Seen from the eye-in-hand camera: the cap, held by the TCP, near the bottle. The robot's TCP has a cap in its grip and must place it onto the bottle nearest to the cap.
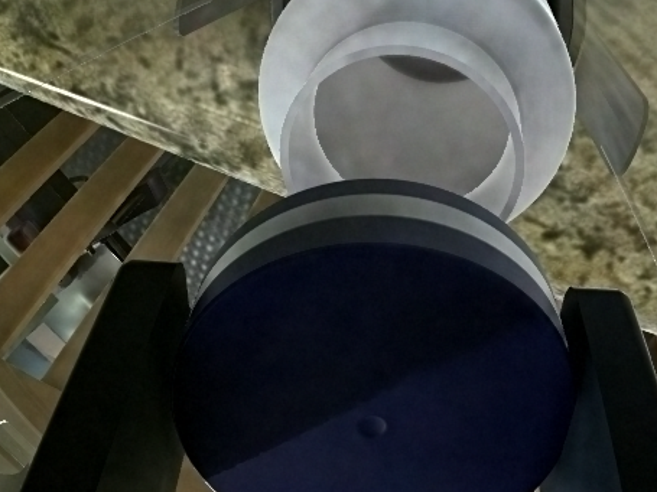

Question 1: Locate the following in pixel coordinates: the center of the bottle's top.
[400, 165]
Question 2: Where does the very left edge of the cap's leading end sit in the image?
[194, 312]
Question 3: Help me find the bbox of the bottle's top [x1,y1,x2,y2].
[279, 44, 524, 269]
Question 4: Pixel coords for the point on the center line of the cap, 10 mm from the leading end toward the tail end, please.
[372, 404]
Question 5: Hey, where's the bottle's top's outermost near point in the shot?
[425, 46]
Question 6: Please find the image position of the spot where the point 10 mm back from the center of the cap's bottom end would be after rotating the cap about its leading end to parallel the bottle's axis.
[359, 411]
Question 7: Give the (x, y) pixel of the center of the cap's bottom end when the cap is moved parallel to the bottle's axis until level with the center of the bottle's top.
[398, 243]
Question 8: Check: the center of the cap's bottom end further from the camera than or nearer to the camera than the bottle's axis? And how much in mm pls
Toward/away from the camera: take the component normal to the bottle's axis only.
further, 11.6 mm
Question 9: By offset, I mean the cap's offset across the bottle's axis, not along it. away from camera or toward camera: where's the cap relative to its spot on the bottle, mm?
away from camera, 11.6 mm
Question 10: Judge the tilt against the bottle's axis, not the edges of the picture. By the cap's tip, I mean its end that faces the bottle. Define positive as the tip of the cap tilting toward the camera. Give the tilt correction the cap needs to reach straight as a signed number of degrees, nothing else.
7
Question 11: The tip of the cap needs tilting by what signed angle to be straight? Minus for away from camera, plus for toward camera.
+7°
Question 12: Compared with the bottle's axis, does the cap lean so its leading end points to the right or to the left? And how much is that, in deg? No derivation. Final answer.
left, 6°
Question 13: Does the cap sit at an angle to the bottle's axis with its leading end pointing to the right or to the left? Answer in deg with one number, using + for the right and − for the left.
-6
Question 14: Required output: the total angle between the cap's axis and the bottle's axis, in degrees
9°
